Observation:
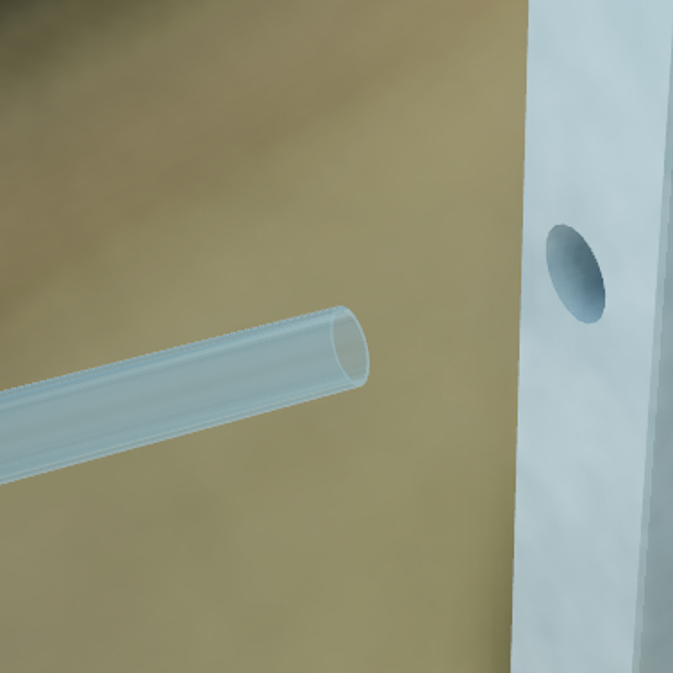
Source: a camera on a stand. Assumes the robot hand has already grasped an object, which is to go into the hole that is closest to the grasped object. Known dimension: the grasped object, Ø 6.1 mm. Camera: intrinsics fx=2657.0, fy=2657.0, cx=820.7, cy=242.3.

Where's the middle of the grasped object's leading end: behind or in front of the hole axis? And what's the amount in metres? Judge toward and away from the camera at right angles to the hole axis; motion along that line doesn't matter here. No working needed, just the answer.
Behind, 0.0018 m

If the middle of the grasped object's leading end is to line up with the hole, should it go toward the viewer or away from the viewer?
Toward

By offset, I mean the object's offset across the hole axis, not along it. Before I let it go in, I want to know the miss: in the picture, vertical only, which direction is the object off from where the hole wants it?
Up

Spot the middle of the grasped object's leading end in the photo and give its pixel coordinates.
[349, 346]

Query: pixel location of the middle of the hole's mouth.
[575, 274]

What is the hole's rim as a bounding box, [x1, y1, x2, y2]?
[545, 224, 605, 323]

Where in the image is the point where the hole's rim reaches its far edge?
[552, 282]

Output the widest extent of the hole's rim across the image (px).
105 px

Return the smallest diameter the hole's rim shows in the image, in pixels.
49 px

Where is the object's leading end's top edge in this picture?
[338, 305]

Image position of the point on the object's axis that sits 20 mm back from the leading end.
[91, 413]

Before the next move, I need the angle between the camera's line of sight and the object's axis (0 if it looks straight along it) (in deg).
66°

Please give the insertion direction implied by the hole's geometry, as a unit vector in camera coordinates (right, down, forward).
[0.78, -0.31, 0.55]

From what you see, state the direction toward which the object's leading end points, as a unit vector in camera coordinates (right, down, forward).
[0.80, -0.21, 0.56]

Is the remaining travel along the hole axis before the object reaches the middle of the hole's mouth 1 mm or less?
No

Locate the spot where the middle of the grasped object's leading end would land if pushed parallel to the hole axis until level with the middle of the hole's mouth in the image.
[560, 267]
